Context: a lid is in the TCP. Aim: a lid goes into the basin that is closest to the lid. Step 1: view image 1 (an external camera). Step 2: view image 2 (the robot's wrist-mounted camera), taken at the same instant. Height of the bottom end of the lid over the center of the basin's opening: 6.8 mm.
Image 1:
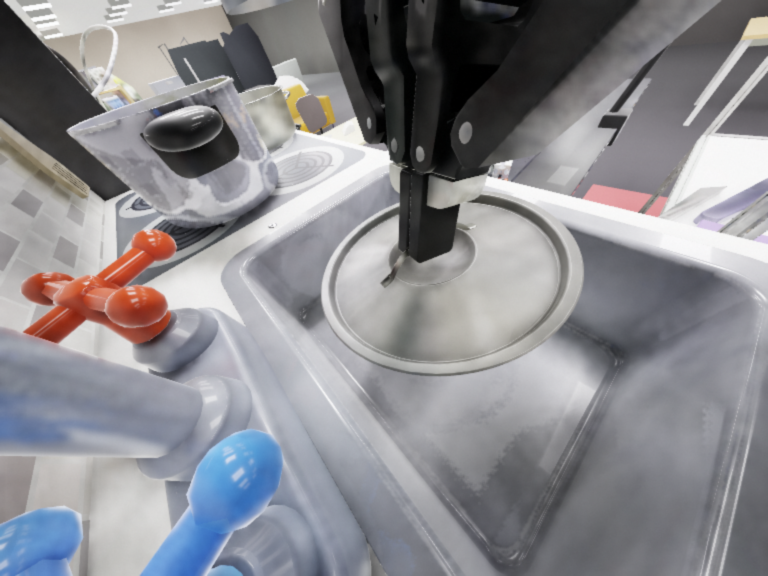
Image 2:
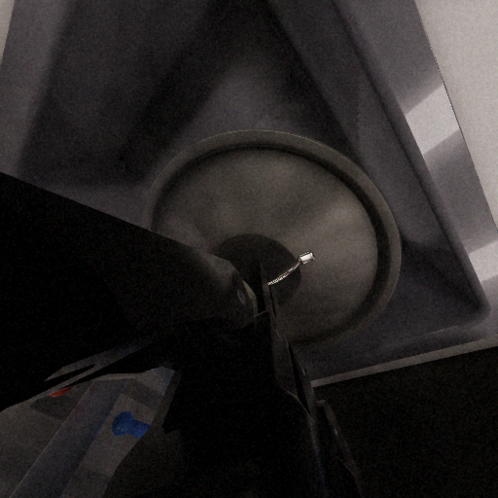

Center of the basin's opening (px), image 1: (428, 273)
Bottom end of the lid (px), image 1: (432, 265)
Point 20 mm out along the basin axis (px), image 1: (427, 246)
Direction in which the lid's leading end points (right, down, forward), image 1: [0.28, 0.63, 0.73]
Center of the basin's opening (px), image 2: (254, 255)
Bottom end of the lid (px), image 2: (257, 264)
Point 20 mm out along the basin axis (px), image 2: (250, 279)
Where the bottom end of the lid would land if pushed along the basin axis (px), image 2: (258, 256)
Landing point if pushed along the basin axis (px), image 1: (432, 273)
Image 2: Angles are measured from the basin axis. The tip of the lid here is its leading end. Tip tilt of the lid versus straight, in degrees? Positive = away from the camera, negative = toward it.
+2°
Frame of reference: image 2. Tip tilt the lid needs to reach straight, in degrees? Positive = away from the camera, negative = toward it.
-2°
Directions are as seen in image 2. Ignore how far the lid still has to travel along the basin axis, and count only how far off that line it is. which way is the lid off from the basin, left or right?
right
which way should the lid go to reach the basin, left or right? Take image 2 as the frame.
left
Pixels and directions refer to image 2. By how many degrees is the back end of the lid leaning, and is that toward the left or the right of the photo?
6°, toward the left.
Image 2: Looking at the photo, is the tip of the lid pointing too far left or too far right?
It's pointing too far right.
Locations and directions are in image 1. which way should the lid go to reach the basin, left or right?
left
